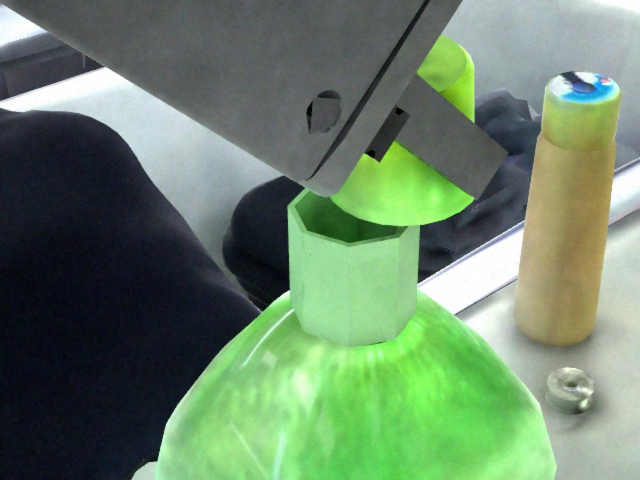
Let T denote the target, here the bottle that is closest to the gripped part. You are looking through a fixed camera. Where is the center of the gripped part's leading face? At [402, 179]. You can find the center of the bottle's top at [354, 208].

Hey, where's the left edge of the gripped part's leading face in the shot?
[323, 182]
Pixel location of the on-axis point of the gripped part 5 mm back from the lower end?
[402, 162]
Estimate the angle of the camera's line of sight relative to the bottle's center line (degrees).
56
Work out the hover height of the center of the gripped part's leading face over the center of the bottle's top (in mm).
4.6
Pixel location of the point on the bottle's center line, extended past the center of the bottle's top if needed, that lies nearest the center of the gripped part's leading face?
[354, 191]
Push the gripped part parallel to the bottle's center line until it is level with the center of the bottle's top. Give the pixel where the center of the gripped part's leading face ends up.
[402, 195]
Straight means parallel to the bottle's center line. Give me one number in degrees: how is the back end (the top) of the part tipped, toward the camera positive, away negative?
+4°
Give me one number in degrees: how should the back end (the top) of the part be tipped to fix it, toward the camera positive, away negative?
-4°
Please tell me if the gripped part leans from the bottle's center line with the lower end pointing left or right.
right
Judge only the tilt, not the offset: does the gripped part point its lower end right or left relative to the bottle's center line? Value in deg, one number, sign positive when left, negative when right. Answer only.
-4
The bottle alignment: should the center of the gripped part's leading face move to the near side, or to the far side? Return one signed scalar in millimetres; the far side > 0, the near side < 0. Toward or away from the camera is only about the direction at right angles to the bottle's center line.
-5.7
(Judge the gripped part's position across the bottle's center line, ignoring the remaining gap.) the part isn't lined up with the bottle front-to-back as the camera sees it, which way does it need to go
forward, toward the camera
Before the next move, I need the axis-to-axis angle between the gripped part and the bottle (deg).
5
